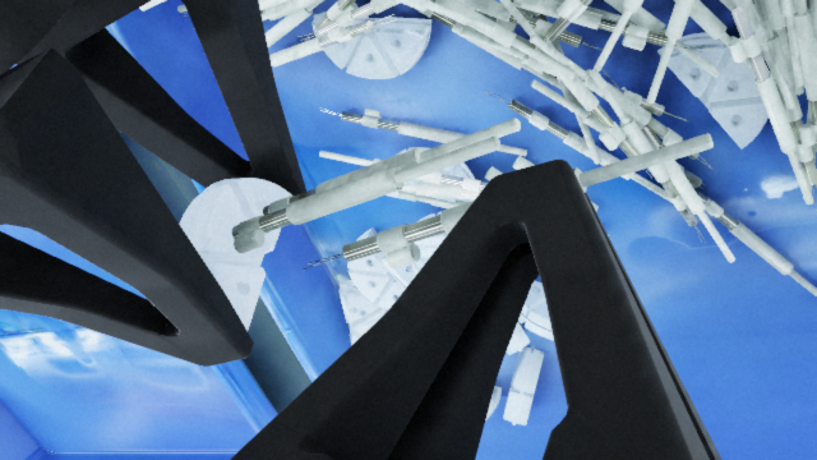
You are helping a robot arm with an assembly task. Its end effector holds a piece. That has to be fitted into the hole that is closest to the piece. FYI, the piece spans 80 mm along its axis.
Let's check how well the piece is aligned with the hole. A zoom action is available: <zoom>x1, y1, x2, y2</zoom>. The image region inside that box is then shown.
<zoom>170, 180, 420, 430</zoom>
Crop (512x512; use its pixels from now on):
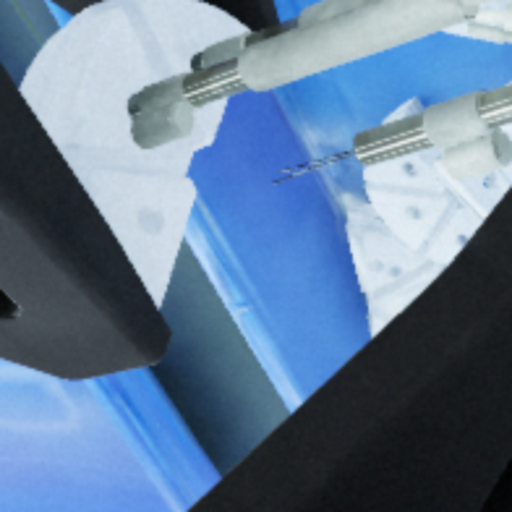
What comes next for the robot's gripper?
Swing the piece's rear end 4 deg nearer to the camera, pivoting on its leading end. Move the piece 1.6 mm nearer to the camera. Then push it straight in.
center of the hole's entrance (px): (149, 218)
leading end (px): (276, 177)
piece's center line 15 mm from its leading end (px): (400, 138)
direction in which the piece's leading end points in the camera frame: [-0.84, 0.26, 0.47]
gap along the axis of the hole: 16.3 mm
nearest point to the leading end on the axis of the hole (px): (267, 184)
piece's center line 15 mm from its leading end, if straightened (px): (395, 142)
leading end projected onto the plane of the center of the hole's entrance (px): (158, 212)
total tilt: 4 deg
